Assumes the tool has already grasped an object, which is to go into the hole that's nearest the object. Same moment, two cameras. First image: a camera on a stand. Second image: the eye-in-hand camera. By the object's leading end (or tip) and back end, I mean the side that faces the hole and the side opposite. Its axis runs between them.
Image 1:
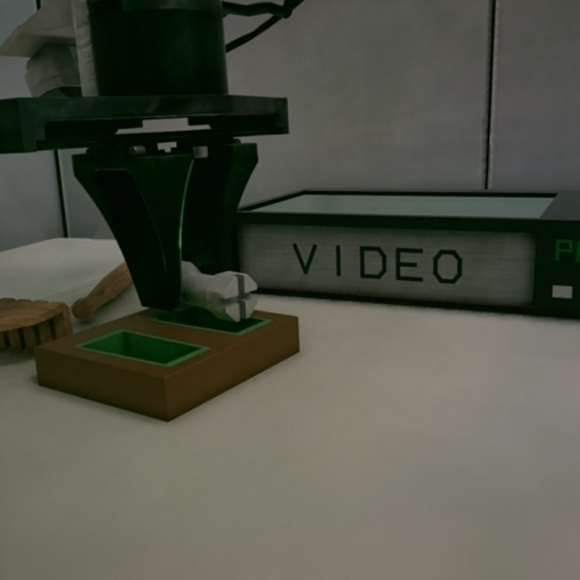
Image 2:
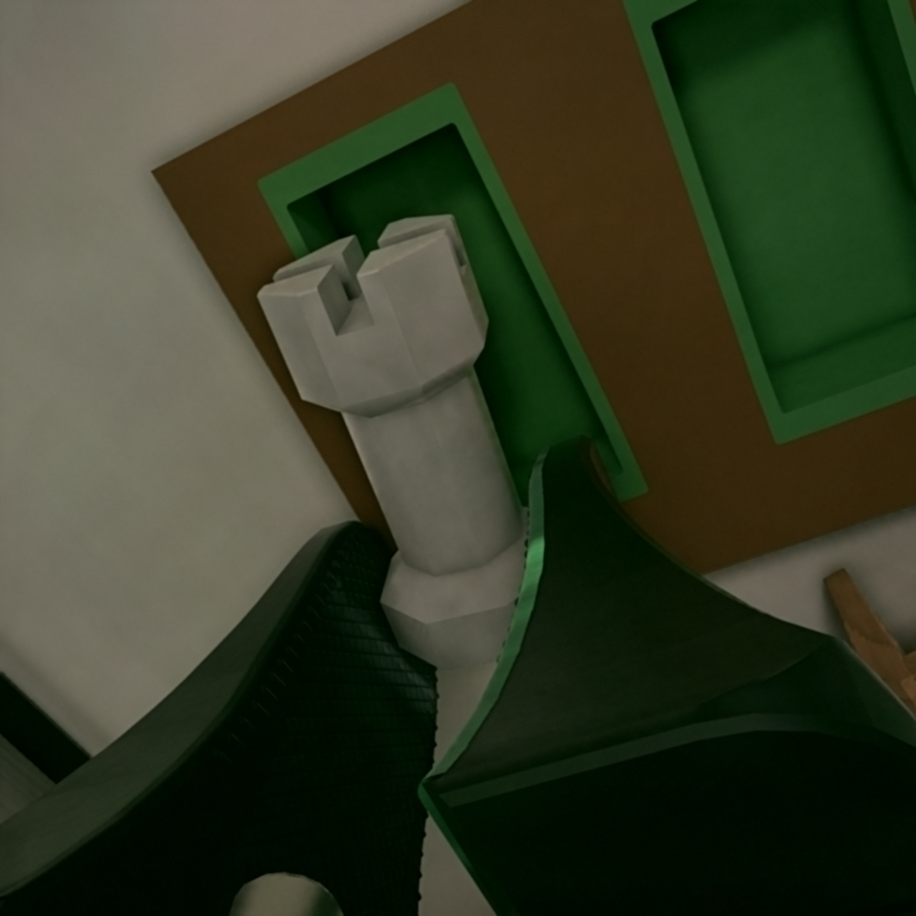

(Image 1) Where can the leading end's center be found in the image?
(208, 314)
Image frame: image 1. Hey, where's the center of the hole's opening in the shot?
(210, 319)
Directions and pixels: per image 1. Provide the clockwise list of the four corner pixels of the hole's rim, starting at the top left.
(155, 319), (189, 307), (266, 319), (234, 333)
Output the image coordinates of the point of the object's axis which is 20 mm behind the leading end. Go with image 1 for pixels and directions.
(205, 272)
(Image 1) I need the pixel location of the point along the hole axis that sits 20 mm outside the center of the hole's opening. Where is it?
(207, 276)
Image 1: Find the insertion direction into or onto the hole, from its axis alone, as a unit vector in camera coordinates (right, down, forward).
[0.04, 0.97, 0.24]
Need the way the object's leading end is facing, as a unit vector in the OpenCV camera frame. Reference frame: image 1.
[0.04, 0.97, 0.25]
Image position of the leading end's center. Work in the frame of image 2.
(439, 404)
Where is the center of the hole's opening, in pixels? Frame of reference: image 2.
(459, 347)
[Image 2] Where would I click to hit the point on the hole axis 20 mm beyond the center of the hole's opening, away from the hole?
(442, 419)
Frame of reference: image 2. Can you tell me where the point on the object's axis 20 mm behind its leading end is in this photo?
(419, 483)
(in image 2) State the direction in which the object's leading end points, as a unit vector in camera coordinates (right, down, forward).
[0.09, -0.45, 0.89]
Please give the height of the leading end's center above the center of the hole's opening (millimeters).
0 mm
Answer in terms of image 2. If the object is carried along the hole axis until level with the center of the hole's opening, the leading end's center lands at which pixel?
(440, 403)
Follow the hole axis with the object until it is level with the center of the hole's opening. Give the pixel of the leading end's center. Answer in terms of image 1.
(208, 315)
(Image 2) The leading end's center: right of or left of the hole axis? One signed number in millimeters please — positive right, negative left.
-1
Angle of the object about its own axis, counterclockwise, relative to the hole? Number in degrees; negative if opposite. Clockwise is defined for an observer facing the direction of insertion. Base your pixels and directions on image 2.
-7
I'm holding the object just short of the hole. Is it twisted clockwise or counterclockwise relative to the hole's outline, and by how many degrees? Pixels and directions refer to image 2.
Clockwise, 7 degrees.
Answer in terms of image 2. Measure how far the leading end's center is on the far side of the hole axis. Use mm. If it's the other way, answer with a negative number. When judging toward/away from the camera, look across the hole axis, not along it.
8
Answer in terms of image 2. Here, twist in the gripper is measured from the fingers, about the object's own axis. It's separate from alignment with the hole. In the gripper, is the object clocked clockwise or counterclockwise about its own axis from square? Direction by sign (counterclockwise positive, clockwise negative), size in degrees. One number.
-7
